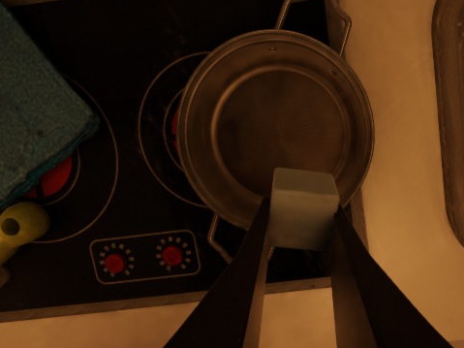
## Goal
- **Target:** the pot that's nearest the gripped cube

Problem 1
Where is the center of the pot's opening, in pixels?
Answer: [274, 136]
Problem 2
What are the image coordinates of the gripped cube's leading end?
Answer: [300, 195]
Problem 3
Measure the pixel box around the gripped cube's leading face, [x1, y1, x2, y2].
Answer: [268, 165, 333, 222]
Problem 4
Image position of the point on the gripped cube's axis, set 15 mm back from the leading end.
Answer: [301, 212]
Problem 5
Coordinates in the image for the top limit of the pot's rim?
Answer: [272, 33]
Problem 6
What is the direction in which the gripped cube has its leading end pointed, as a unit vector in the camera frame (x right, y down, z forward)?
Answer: [-0.05, -0.40, 0.91]
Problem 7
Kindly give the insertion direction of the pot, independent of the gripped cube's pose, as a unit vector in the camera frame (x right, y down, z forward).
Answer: [0.03, -0.14, 0.99]
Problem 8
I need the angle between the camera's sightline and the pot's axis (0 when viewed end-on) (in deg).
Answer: 7
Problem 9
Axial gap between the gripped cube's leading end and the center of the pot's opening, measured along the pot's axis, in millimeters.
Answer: Can't tell exactly when looking along the axis: roughly 14 to 32 mm. A look from the side would help.
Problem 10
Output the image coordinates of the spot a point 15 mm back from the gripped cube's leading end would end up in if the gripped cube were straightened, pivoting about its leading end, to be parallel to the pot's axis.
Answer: [298, 202]
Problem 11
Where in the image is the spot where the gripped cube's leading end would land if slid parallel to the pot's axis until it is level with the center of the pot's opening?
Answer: [303, 185]
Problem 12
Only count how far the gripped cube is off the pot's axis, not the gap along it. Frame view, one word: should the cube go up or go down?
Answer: up
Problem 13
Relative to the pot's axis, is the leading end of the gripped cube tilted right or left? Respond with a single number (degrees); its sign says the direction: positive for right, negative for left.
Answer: -4
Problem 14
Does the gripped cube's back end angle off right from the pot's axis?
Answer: yes
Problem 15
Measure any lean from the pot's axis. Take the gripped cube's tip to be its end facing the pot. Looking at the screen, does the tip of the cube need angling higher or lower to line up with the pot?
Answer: Lower
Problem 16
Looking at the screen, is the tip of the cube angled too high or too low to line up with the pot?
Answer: Too high
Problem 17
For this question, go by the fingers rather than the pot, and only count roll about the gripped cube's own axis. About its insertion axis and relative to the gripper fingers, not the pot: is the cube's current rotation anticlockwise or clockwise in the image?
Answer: clockwise
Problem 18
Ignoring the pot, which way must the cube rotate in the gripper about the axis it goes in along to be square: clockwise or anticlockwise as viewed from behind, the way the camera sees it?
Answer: anticlockwise
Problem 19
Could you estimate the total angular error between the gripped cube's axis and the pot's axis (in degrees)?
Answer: 16
